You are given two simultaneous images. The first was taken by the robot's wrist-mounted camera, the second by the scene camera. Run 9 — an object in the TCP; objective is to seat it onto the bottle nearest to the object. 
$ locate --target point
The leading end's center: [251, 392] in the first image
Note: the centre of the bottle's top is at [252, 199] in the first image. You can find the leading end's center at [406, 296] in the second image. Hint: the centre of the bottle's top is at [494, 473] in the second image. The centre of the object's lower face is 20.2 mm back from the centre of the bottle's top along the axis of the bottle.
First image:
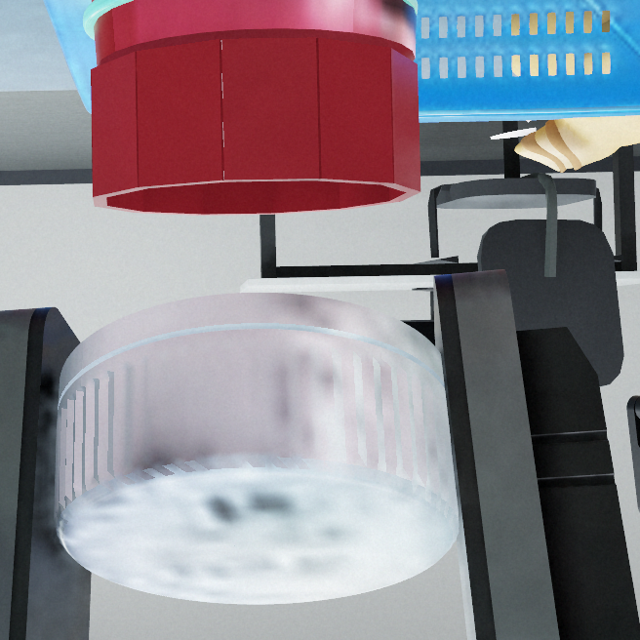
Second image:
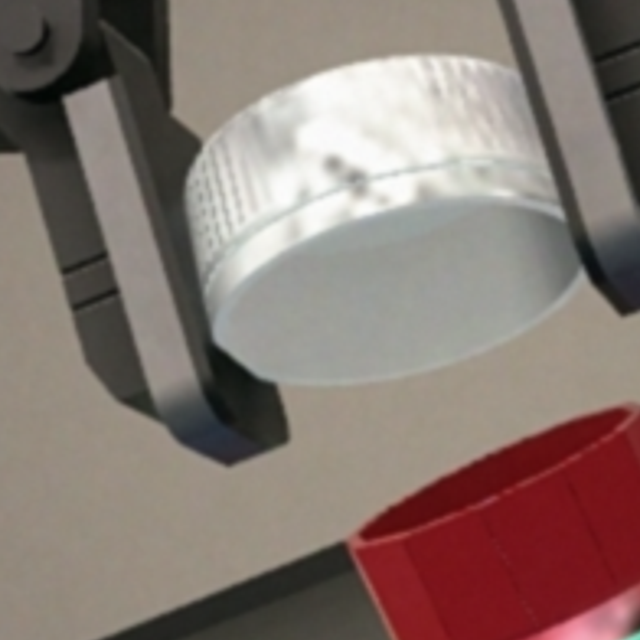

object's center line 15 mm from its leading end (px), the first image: [254, 529]
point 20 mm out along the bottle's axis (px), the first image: [256, 390]
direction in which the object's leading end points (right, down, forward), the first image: [0.03, -0.85, 0.52]
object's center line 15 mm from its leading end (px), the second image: [371, 168]
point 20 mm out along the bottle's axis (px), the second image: [411, 296]
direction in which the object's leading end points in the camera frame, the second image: [0.26, 0.92, -0.30]
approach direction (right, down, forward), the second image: [0.42, 0.89, 0.19]
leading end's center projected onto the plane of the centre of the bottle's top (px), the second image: [490, 474]
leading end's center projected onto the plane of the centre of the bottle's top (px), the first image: [247, 199]
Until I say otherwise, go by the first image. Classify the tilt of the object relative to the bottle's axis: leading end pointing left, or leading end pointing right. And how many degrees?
0°
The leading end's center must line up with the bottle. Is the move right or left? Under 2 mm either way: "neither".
neither
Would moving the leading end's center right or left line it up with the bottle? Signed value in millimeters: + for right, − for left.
0.5
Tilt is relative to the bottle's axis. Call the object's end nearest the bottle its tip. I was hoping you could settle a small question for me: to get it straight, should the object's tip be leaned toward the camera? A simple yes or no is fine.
Yes
